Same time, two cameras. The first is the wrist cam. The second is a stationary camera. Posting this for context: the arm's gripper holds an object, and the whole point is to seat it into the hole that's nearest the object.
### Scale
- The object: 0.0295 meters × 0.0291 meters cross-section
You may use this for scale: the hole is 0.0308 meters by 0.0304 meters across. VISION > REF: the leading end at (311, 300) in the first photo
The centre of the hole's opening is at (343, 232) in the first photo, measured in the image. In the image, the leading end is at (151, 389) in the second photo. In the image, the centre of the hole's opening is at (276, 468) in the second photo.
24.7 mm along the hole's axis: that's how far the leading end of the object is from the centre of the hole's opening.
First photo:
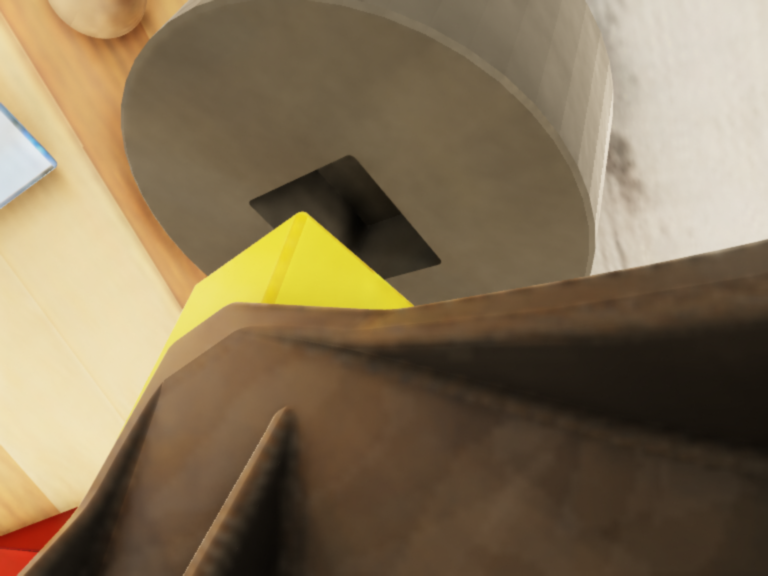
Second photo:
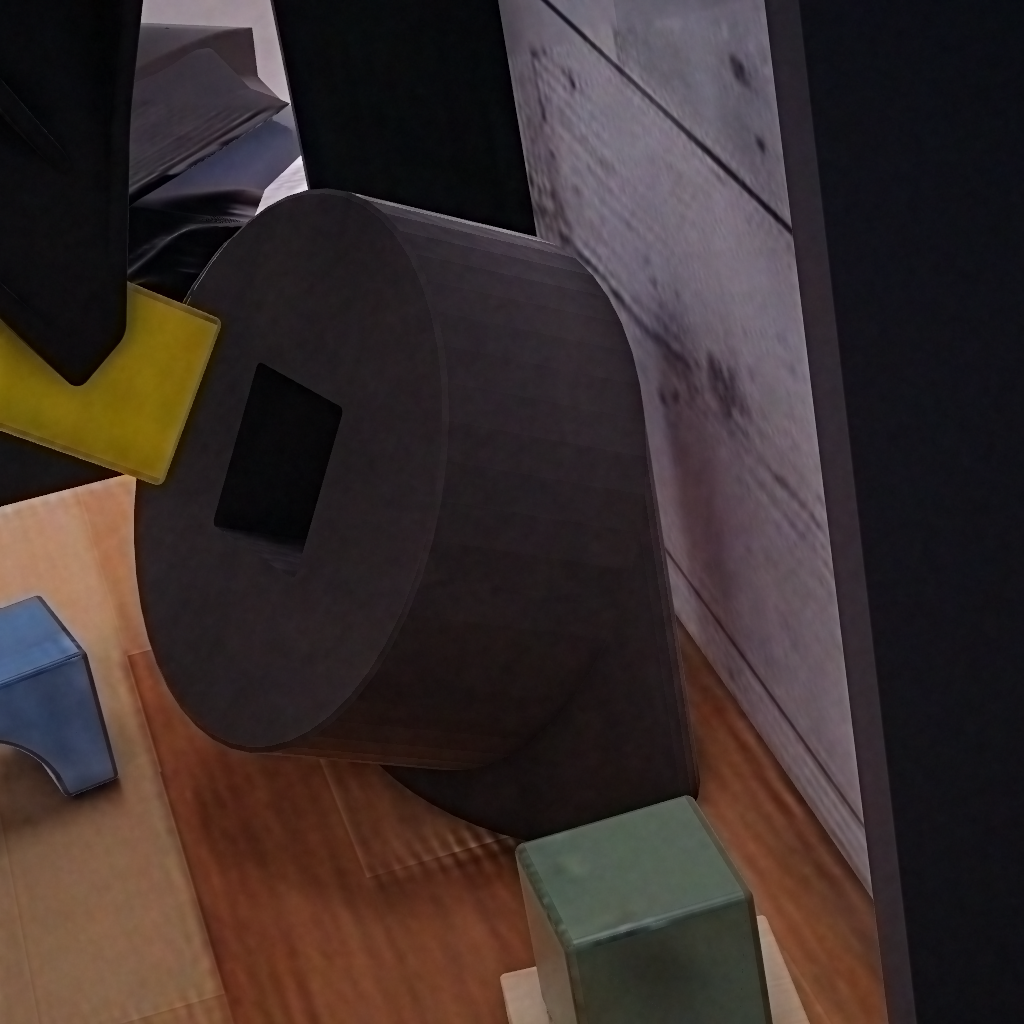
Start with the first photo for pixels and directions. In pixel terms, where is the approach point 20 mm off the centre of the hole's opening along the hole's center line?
(308, 307)
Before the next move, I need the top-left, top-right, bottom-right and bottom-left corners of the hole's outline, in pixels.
(246, 202), (351, 153), (443, 263), (337, 291)
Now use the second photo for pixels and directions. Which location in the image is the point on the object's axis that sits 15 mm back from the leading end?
(78, 361)
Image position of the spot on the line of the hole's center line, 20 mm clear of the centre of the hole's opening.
(176, 452)
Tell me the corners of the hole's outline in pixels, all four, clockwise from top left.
(258, 360), (344, 408), (294, 580), (212, 524)
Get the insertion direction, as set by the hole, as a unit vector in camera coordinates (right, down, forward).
[0.79, 0.13, 0.60]
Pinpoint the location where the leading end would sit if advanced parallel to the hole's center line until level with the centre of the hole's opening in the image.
(274, 410)
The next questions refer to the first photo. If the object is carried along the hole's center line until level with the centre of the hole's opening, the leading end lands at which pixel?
(358, 201)
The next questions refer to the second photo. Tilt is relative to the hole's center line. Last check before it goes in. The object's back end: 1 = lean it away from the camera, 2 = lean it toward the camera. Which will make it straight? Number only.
1
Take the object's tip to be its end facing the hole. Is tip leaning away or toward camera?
away
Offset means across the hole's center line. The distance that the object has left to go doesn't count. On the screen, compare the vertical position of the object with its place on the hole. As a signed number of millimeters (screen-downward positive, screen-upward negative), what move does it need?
+9.8 mm
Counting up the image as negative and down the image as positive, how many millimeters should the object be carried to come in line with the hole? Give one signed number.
+9.8 mm
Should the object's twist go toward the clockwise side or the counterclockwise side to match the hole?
clockwise
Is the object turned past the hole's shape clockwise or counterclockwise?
counterclockwise
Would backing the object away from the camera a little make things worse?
Yes
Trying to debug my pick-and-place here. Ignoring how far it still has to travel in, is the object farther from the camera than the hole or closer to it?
Farther
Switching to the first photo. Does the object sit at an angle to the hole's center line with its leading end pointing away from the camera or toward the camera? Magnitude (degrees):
8 degrees away
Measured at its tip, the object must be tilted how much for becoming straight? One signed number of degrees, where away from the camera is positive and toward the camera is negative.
-8°
